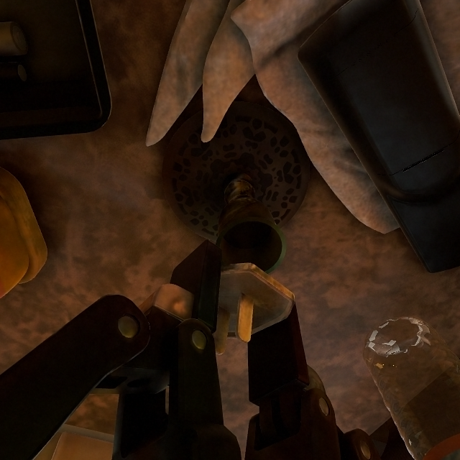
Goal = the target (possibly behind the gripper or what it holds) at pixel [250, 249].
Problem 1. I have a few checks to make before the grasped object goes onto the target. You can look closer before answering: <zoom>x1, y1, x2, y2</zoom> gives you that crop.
<zoom>110, 170, 330, 390</zoom>
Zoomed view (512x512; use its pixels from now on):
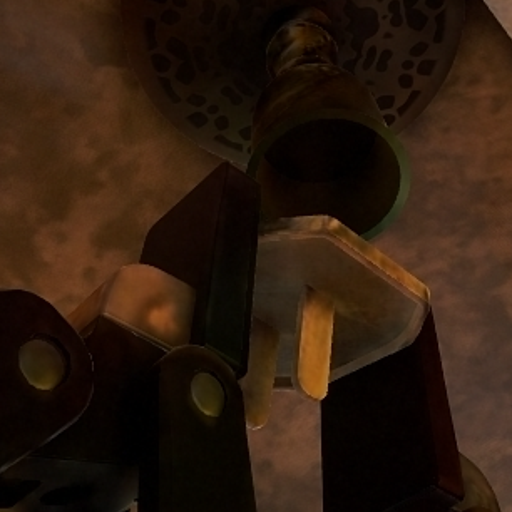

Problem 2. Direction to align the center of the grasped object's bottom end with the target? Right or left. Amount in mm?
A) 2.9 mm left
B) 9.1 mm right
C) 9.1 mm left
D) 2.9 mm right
B

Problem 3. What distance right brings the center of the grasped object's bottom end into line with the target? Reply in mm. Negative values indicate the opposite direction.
9.1

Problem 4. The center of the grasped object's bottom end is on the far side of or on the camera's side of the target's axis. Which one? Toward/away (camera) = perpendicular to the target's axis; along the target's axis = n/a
far side

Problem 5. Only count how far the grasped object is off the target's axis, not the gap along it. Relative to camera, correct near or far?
Near

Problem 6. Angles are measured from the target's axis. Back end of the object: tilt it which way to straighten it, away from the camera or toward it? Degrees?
Toward the camera, 12°

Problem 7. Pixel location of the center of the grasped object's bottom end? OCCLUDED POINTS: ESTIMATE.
(291, 303)

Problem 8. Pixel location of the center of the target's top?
(327, 184)

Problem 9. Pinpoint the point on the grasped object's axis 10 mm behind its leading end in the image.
(284, 357)

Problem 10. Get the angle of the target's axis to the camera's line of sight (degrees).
32

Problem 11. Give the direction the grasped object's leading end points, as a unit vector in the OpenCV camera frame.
[0.11, -0.66, 0.75]

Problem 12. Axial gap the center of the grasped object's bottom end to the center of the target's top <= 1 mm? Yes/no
no

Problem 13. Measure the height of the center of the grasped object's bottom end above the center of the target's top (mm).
18.8

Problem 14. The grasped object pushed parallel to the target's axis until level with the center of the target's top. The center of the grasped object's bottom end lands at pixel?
(284, 235)
